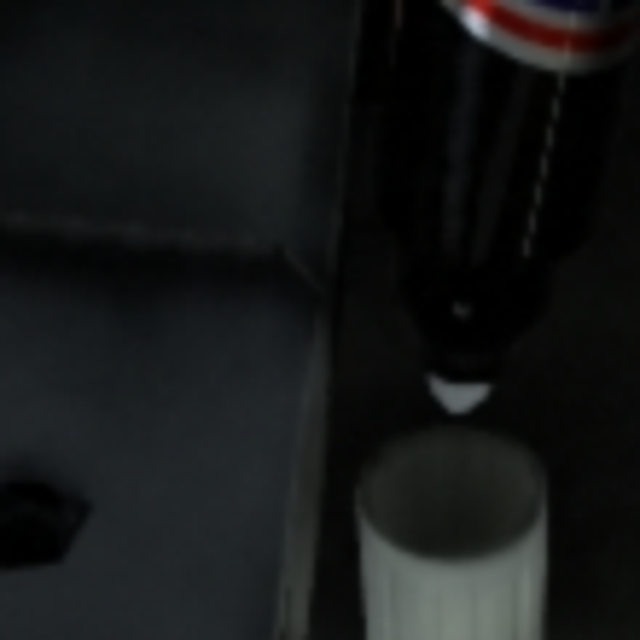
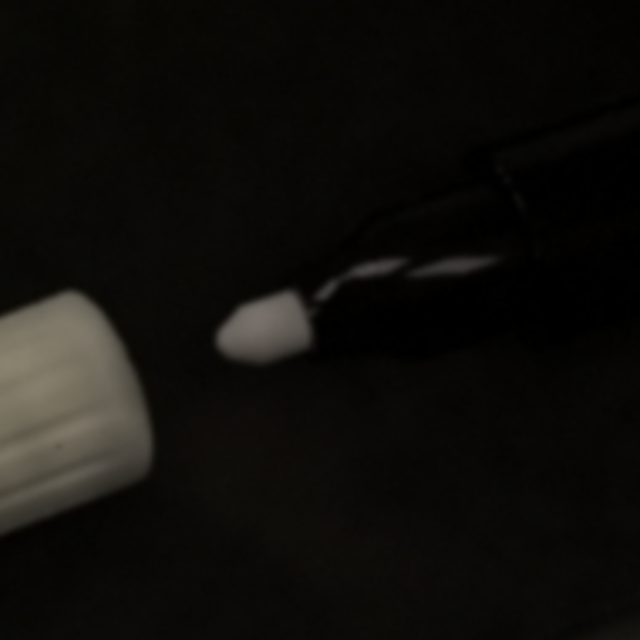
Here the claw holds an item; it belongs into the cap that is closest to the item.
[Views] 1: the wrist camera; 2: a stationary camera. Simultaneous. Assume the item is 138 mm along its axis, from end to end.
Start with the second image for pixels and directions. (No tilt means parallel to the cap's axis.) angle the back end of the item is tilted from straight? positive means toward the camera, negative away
+6°
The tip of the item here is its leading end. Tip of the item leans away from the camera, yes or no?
Yes
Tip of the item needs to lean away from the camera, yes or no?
No
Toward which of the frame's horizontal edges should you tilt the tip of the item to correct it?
Toward the bottom edge
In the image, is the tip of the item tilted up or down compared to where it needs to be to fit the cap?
up
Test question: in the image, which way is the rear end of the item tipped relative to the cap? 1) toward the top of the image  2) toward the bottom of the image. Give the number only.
2
